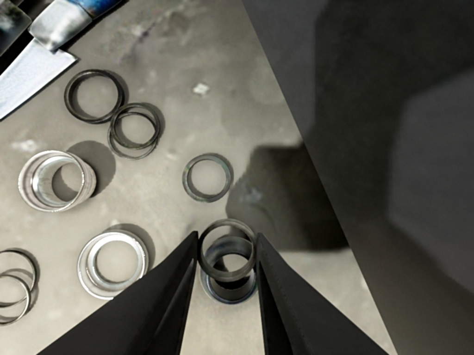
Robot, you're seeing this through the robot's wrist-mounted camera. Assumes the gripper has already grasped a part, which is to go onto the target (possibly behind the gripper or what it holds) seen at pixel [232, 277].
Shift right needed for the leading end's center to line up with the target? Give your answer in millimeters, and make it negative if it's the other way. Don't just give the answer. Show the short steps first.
Leading end at (227, 247), target at (232, 277)
Gap along the axis ≈ 17.2 mm
Pushed straight on, it lands at (227, 240)
Its miss has a component of 3.2 px left
Scale that way ≈ 1.47 px/mm
Offset = 3.2 / 1.47 = 2.2 mm
Answer: 2.2
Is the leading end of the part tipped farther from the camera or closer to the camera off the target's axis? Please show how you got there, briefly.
If it were straight, the part would be seen about 16° from end-on
It's seen about 23° from end-on
Its back end leans 23 - 16 = 7° farther from the camera, so its leading end points closer to the camera
Answer: closer
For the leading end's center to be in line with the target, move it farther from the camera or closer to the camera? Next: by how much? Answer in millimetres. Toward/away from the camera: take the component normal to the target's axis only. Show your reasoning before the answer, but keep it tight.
Leading end at (227, 247), target at (232, 277)
Gap along the axis ≈ 17.2 mm
Pushed straight on, it lands at (227, 240)
Its miss has a component of 37.4 px closer to the camera
Scale that way ≈ 1.51 px/mm
Offset = 37.4 / 1.51 = 24.8 mm
Answer: 24.8 mm farther
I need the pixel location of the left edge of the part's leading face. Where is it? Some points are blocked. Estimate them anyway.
(197, 249)
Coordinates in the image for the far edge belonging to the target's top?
(233, 305)
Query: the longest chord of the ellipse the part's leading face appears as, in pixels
59
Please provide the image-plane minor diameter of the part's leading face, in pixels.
57
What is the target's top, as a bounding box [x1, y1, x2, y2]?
[205, 249, 259, 305]
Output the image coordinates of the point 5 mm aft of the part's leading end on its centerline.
(227, 251)
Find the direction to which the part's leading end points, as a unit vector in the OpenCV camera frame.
[-0.02, -0.03, 1.00]
